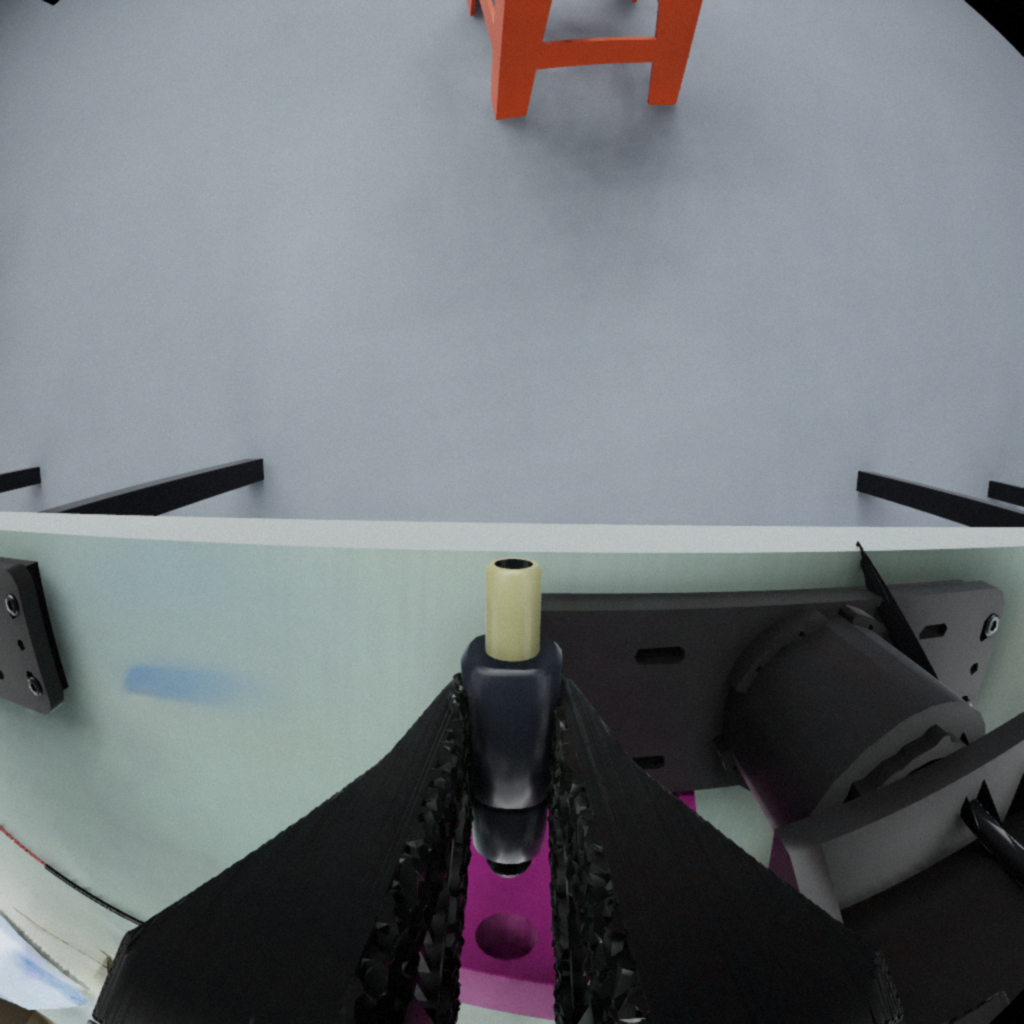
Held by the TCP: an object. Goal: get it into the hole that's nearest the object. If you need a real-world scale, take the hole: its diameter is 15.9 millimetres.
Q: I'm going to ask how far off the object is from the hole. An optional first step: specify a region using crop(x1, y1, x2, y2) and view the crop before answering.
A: crop(320, 544, 800, 1024)
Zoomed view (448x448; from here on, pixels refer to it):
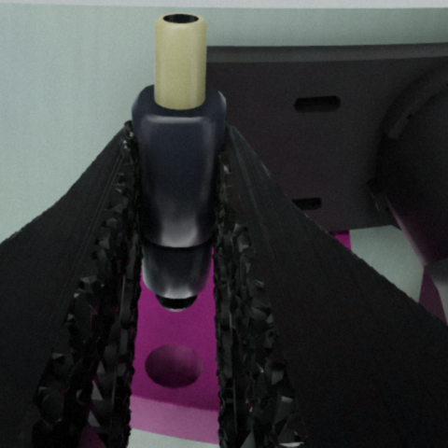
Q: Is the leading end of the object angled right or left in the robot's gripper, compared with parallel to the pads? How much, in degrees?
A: 0°
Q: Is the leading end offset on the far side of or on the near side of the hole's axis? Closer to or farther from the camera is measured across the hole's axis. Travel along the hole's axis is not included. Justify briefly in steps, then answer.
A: Leading end at (176, 299), hole at (173, 365)
Gap along the axis ≈ 35.0 mm
Pushed straight in, it lands at (173, 373)
Its miss has a component of 8.4 px to the near side
Scale that way ≈ 2.79 px/mm
Offset = 8.4 / 2.79 = 3.0 mm
Answer: Near side
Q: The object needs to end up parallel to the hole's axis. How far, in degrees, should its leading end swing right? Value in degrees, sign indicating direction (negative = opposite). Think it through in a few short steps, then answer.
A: Leading end at (176, 299)
50 mm back along its center line: (179, 112)
If it were straight, that would be at (182, 115)
The difference has a component of 3.7 px left
At about 5.63 px/mm, that's 3.7 / 5.63 = 0.7 mm
Its back end leans asin(0.7 / 50) = 1° that way, so its leading end points right
Answer: -1
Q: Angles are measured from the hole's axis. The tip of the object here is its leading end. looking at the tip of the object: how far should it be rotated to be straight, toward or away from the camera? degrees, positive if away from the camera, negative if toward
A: +2°
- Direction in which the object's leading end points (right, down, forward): [-0.01, 0.99, 0.17]
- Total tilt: 2°
